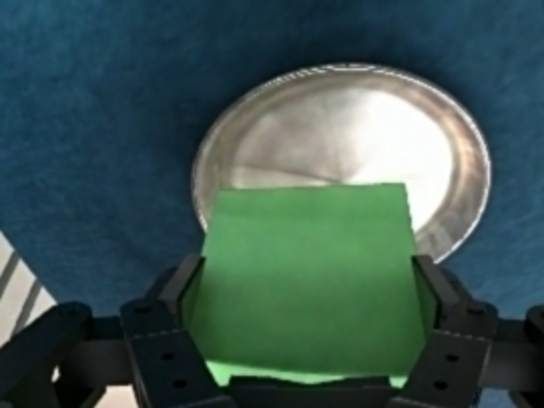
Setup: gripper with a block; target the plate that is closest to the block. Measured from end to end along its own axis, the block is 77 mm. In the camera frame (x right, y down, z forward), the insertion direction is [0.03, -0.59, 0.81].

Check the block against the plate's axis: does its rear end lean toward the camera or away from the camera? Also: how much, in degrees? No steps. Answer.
3° toward
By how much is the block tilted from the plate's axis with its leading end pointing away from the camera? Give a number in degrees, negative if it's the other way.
3
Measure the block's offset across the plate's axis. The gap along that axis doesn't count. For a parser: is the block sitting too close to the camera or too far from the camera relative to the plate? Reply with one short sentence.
It is too close to the camera.
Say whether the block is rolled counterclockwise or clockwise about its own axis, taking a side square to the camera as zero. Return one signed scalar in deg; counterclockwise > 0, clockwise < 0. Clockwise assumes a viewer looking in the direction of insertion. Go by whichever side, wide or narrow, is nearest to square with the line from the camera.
-1
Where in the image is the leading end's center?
(311, 242)
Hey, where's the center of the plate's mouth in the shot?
(343, 202)
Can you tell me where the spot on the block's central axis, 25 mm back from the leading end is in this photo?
(313, 290)
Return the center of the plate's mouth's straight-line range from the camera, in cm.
21.4 cm
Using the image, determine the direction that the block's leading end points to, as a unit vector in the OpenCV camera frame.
[0.02, -0.54, 0.84]
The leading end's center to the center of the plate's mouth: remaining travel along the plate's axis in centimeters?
2.68 cm
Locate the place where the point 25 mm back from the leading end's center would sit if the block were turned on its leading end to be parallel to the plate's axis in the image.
(312, 292)
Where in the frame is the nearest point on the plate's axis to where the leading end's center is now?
(347, 247)
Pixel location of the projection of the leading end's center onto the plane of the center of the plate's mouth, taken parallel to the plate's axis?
(310, 198)
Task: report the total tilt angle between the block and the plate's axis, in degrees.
3
